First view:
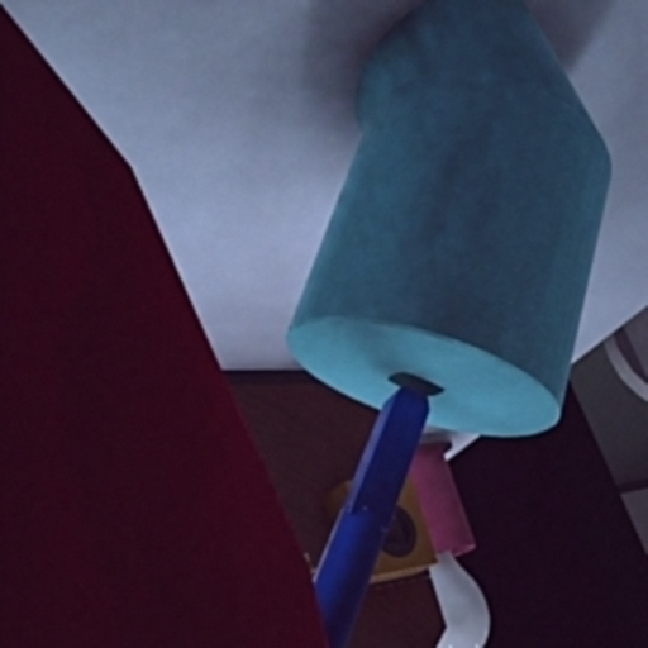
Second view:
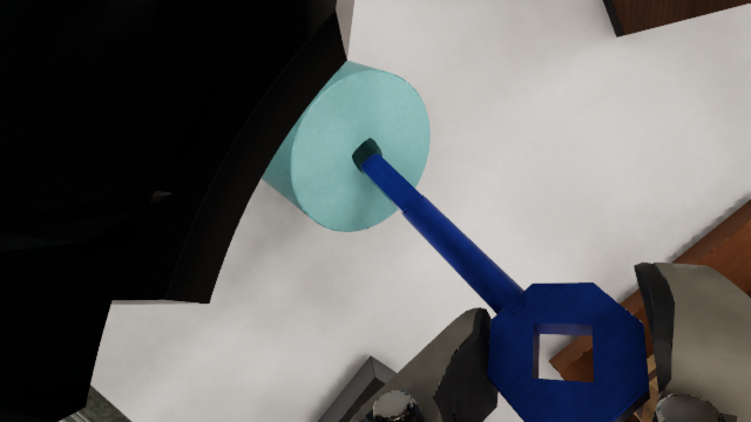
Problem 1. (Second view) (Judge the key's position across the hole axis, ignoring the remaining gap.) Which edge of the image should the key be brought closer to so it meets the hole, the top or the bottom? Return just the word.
top
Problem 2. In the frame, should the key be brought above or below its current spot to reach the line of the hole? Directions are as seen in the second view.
Above
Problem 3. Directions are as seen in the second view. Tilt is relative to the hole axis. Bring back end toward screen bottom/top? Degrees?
Toward screen top, 11°
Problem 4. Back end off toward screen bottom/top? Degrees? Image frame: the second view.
Toward screen bottom, 11°
